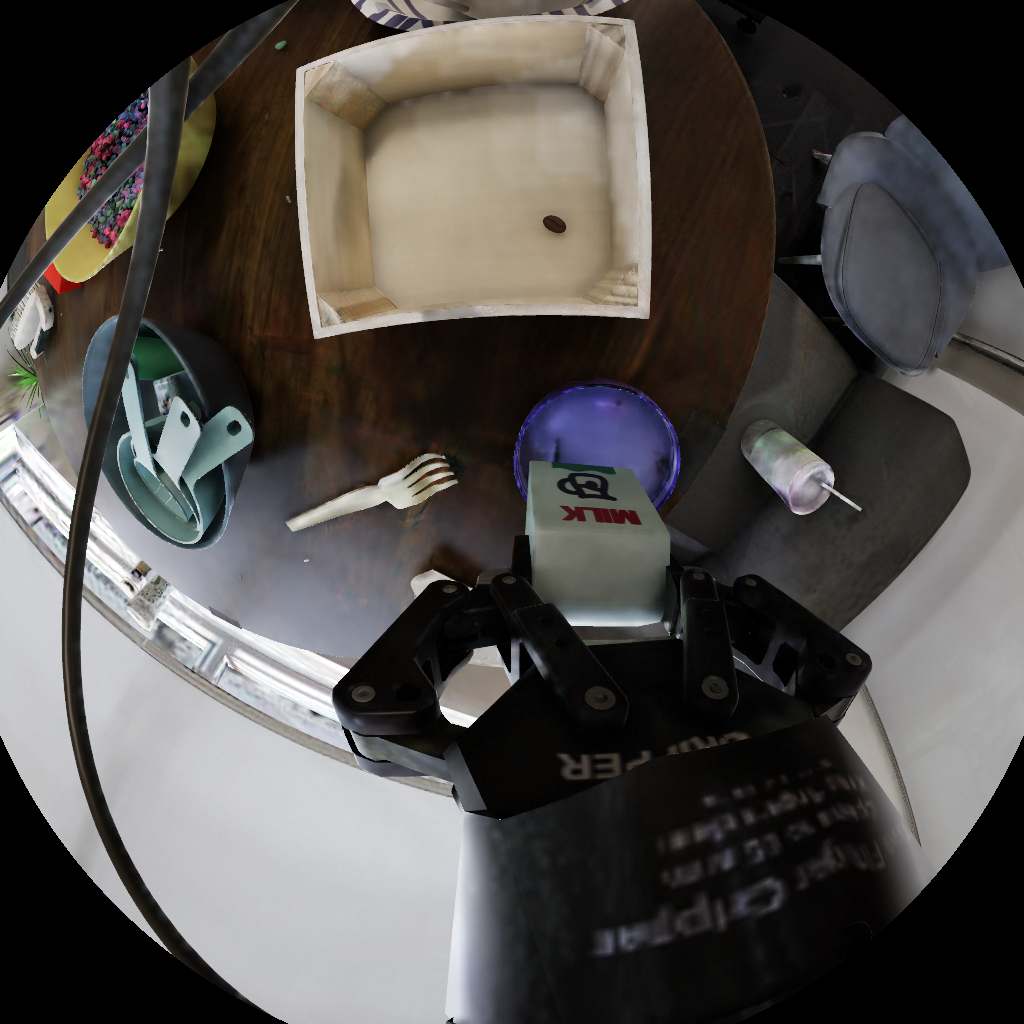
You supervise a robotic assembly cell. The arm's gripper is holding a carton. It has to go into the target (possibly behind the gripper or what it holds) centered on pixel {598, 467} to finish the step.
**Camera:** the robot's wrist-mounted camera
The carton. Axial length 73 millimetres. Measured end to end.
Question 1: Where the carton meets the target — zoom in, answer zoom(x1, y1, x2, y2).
zoom(370, 260, 790, 680)
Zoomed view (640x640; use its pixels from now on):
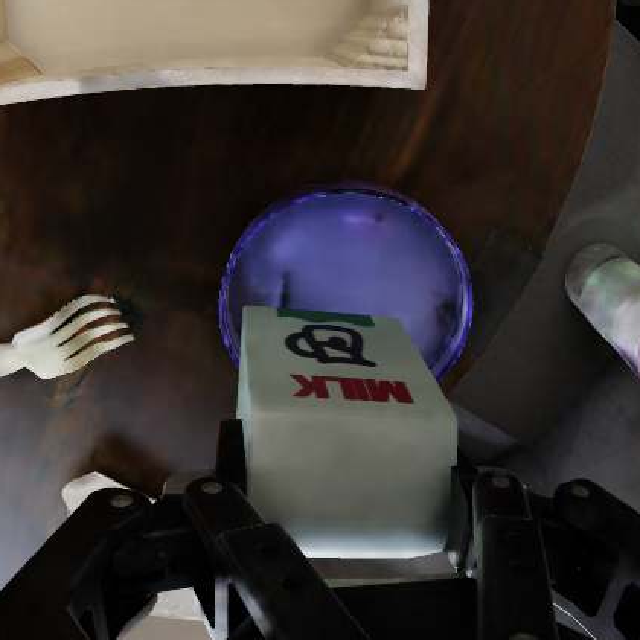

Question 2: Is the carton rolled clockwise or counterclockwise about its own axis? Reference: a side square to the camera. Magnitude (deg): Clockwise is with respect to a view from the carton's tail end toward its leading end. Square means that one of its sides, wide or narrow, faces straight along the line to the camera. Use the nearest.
Clockwise, 19°

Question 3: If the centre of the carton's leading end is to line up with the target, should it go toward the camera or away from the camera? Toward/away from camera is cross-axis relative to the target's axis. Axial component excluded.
Toward

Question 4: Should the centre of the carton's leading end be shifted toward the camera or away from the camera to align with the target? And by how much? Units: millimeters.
Toward, 7 mm

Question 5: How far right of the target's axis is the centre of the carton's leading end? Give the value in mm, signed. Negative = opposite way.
-15

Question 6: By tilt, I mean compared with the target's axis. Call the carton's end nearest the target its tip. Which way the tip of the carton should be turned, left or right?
It should be turned to the right.

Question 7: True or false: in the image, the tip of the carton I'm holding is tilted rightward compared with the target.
False

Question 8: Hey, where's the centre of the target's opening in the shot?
[348, 316]

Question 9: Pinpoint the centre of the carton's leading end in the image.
[314, 378]

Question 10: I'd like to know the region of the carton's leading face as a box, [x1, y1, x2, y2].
[232, 304, 403, 441]

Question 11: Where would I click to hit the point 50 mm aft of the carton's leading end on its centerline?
[335, 478]

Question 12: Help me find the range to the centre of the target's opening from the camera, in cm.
21.4 cm

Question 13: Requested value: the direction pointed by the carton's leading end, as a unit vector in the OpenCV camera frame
[0.03, -0.54, 0.84]

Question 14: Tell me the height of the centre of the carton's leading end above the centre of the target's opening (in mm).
26 mm

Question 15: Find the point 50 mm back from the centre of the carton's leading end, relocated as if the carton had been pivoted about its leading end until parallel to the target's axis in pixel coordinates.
[323, 483]

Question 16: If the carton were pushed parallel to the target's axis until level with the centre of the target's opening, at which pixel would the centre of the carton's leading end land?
[310, 338]
